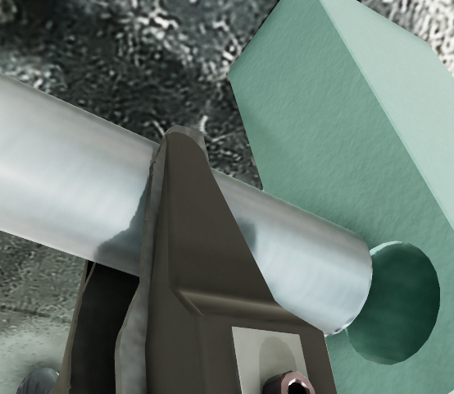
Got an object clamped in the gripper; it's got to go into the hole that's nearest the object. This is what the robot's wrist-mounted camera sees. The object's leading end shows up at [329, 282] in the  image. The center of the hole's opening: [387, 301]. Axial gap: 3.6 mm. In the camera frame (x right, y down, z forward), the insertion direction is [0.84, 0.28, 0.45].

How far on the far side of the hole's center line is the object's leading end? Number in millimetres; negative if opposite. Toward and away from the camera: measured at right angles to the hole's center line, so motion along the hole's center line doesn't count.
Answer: 11.5
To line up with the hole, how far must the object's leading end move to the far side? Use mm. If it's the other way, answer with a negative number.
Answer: -11.5
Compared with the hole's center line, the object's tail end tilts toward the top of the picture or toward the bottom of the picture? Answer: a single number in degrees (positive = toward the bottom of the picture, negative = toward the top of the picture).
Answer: -4
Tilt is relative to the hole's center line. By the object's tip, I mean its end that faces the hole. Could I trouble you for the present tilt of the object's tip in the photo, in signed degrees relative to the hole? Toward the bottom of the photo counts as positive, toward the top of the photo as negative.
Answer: +4°
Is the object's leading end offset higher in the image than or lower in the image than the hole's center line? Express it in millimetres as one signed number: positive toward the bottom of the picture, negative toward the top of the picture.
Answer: -0.4
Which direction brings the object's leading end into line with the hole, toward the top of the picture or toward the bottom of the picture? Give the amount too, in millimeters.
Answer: Down, 0.4 mm
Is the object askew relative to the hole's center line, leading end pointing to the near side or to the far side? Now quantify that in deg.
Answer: Near side, 1°
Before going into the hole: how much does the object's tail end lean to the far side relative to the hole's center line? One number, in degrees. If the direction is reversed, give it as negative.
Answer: 1
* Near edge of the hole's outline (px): [437, 316]
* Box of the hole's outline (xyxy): [342, 240, 440, 364]
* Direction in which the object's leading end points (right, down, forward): [0.83, 0.35, 0.43]
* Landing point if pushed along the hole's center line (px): [343, 286]
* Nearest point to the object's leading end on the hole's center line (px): [372, 297]
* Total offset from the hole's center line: 11.6 mm
